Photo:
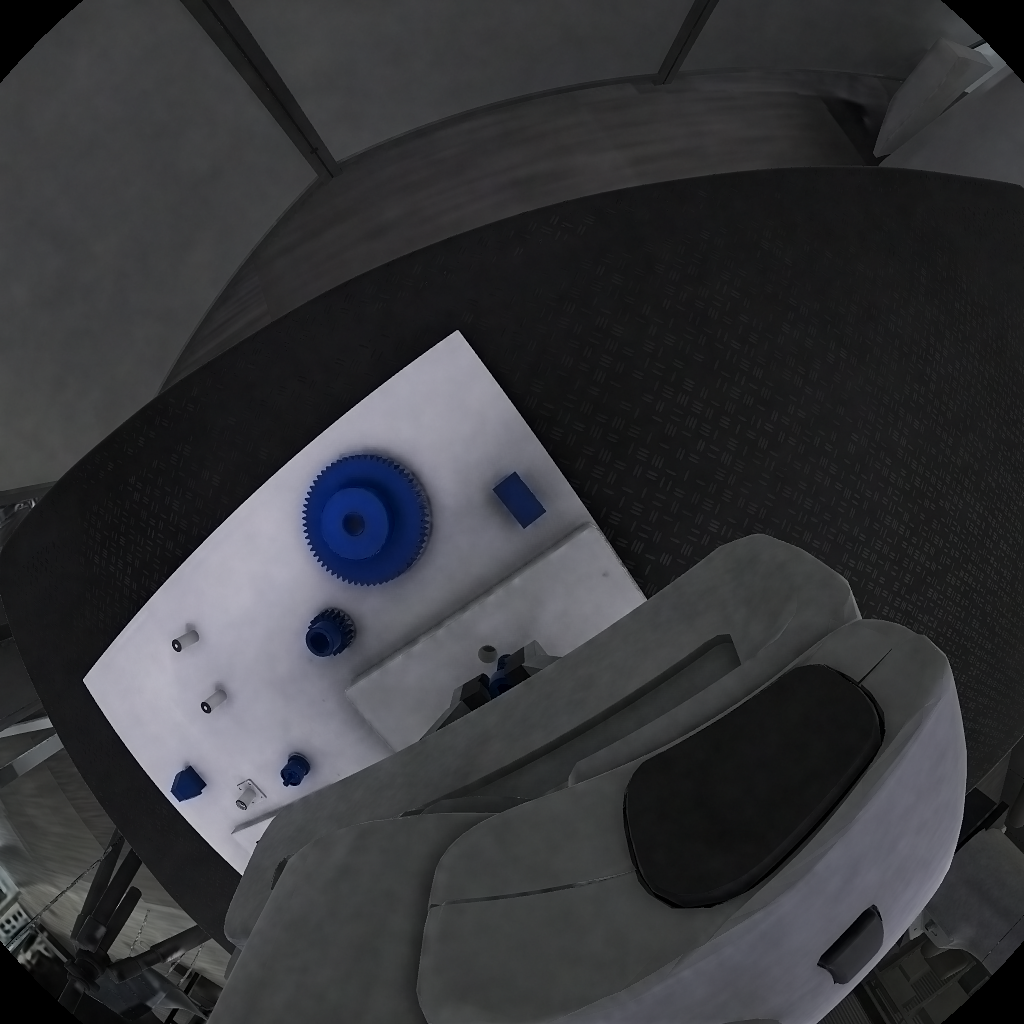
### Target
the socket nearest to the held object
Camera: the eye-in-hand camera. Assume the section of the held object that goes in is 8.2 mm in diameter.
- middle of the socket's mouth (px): (487, 654)
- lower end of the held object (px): (507, 661)
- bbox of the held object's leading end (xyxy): [498, 653, 516, 670]
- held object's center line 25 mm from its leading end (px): (504, 688)
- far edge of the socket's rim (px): (486, 663)
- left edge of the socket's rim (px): (478, 653)
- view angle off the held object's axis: 25°
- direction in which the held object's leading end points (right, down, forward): [0.02, -0.11, 0.99]
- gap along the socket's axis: 10.8 mm
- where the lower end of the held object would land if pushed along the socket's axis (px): (507, 652)
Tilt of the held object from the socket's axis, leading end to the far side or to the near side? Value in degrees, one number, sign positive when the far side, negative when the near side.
-1
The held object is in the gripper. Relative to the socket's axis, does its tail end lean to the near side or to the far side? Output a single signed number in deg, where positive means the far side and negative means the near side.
+1
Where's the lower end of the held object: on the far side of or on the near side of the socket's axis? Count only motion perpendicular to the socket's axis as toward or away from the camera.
near side
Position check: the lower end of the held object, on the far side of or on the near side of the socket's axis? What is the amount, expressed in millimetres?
near side, 2.0 mm
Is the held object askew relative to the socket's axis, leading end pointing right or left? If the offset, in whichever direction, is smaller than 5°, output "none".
none
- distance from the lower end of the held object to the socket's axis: 9.4 mm
